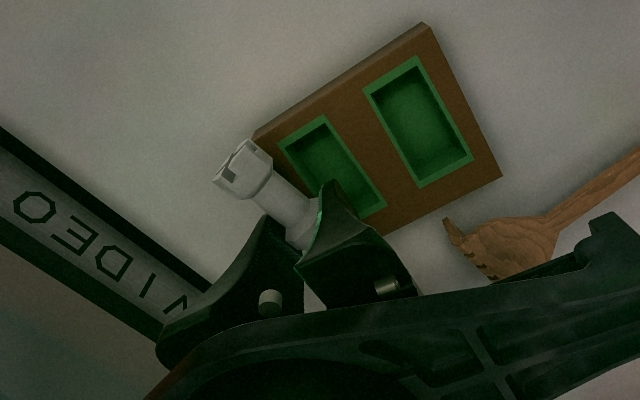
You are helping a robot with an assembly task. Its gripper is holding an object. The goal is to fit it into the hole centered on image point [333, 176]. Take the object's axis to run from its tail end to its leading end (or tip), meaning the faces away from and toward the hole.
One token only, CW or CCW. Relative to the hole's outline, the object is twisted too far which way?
CCW
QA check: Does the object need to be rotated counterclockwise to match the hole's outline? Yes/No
No
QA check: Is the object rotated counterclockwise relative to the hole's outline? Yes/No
Yes
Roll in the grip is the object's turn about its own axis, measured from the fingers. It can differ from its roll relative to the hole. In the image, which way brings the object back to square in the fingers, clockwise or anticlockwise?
clockwise
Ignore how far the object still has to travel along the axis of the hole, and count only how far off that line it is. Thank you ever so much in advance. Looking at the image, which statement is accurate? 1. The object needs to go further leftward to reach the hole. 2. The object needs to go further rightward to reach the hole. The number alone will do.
2
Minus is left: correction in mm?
23.5 mm
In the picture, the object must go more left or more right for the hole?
More right
